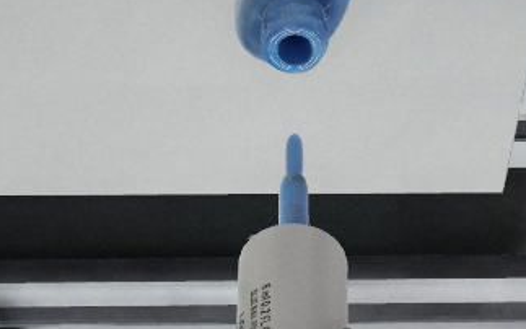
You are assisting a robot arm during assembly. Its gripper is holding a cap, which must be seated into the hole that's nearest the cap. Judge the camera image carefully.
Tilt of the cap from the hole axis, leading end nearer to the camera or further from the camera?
further
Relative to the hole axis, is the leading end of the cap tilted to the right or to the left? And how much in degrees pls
0.5° right
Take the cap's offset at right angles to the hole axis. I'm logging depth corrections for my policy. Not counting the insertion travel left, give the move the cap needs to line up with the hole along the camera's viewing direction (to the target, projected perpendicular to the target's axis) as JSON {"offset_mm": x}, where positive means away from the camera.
{"offset_mm": -5.9}
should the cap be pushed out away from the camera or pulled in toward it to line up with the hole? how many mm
pulled in toward the camera, 5.9 mm
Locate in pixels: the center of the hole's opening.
[294, 50]
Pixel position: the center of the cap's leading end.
[294, 136]
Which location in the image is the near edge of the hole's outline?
[294, 35]
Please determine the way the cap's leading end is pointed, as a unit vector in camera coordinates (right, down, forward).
[0.00, -0.68, 0.73]
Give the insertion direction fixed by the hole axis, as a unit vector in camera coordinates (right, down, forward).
[-0.01, -0.71, 0.70]
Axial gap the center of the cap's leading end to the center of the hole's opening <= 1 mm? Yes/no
no
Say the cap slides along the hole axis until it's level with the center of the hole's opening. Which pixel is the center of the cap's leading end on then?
[294, 77]
